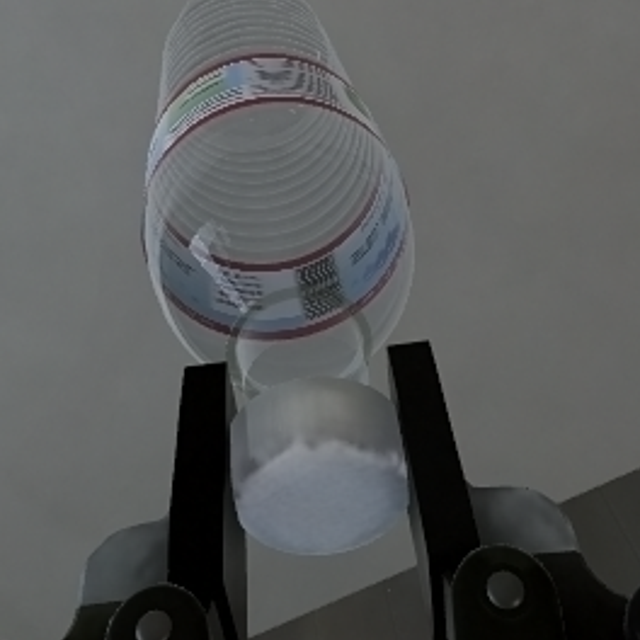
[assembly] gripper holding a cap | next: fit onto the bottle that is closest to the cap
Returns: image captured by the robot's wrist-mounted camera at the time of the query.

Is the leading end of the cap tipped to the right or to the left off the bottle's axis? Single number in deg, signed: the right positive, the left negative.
4

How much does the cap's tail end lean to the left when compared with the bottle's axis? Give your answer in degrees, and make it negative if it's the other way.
4

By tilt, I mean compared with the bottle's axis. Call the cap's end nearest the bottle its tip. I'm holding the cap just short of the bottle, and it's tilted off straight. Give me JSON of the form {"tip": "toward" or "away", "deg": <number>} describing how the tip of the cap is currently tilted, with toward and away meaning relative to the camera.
{"tip": "toward", "deg": 7}

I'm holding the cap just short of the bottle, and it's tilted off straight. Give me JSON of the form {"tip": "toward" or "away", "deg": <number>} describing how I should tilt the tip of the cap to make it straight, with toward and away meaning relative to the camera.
{"tip": "away", "deg": 7}

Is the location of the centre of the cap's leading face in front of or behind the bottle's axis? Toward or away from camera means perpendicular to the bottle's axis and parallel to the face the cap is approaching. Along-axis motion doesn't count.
In front
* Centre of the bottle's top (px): [306, 387]
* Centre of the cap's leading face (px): [315, 438]
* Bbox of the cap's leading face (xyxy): [227, 374, 404, 496]
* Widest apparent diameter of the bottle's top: 127 px
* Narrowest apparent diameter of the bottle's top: 101 px
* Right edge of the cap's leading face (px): [403, 425]
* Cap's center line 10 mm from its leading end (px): [321, 492]
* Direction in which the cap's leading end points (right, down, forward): [-0.05, -0.49, 0.87]
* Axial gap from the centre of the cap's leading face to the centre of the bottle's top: 15 mm
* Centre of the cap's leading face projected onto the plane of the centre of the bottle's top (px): [304, 377]
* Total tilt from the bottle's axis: 8°
